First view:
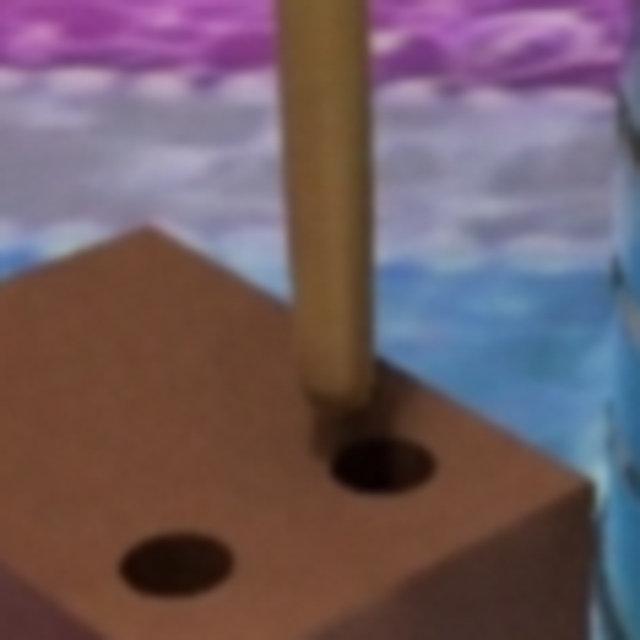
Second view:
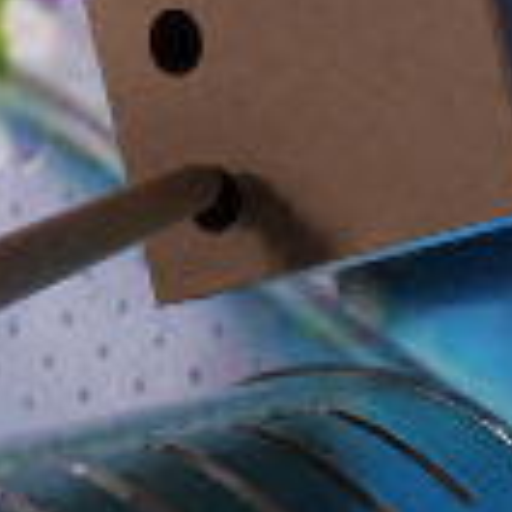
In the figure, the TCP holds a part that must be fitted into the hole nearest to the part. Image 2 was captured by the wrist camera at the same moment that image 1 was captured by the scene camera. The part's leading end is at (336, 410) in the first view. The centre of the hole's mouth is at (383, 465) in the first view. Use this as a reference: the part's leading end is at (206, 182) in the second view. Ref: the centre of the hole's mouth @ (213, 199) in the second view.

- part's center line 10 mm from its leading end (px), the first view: (331, 259)
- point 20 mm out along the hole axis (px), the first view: (381, 190)
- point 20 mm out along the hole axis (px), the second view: (84, 222)
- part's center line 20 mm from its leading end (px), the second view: (114, 222)
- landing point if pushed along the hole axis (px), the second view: (229, 178)
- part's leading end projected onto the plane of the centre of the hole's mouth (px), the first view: (337, 459)

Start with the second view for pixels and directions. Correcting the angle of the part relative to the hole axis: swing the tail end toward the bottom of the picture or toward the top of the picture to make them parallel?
up

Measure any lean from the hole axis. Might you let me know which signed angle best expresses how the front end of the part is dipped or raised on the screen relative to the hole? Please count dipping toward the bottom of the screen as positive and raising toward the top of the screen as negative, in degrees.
-7°

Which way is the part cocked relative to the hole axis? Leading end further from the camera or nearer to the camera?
further

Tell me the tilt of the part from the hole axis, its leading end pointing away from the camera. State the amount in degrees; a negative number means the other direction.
+11
